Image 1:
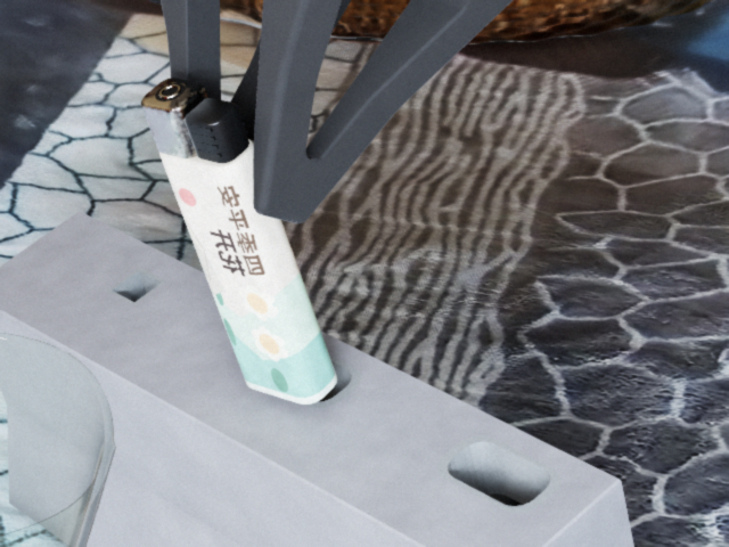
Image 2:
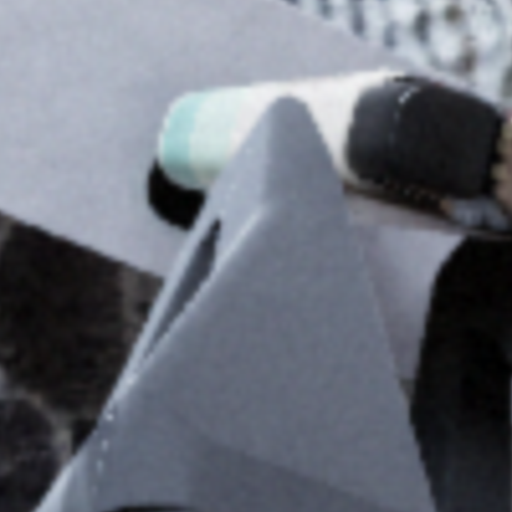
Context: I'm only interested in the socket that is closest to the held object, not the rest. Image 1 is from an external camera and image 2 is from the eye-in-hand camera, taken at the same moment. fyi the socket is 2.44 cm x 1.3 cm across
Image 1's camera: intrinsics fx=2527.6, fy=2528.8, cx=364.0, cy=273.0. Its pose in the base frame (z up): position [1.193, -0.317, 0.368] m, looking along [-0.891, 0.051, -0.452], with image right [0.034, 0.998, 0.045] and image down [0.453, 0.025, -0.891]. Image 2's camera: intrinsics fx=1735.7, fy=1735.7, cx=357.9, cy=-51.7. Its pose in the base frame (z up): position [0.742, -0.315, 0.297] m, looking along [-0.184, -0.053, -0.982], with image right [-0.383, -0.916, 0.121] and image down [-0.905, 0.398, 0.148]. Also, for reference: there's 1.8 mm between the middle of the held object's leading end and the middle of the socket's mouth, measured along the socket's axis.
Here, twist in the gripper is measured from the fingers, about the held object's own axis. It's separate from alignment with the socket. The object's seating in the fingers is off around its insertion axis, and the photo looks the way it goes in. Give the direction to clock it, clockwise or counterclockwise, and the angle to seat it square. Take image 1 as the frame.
clockwise, 6.9°
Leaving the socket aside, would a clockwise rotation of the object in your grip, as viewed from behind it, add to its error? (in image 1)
No
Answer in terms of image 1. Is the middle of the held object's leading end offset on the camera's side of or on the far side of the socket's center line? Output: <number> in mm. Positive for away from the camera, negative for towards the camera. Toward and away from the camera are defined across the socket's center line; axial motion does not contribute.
-4.4
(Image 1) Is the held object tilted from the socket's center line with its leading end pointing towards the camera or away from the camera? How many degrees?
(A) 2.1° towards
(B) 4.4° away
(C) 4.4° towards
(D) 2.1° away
A
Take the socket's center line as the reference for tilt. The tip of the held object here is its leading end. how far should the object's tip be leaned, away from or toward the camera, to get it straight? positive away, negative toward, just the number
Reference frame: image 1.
+2.1°
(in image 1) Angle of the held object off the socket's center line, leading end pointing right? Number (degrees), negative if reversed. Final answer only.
3.0
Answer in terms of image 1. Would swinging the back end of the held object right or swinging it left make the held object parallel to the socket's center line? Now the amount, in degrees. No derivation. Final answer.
Right, 3.0°
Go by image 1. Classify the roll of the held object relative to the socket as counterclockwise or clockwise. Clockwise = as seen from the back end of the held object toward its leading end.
Counterclockwise
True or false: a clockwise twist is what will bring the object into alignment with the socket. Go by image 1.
True
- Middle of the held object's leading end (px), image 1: (292, 382)
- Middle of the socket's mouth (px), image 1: (305, 373)
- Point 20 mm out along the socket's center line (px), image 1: (285, 307)
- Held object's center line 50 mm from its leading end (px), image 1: (229, 210)
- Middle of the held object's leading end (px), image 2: (246, 154)
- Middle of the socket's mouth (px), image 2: (240, 198)
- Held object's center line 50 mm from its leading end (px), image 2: (387, 156)
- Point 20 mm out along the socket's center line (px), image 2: (277, 203)
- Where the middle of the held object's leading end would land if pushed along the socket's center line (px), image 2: (243, 154)
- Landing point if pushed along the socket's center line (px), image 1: (294, 388)
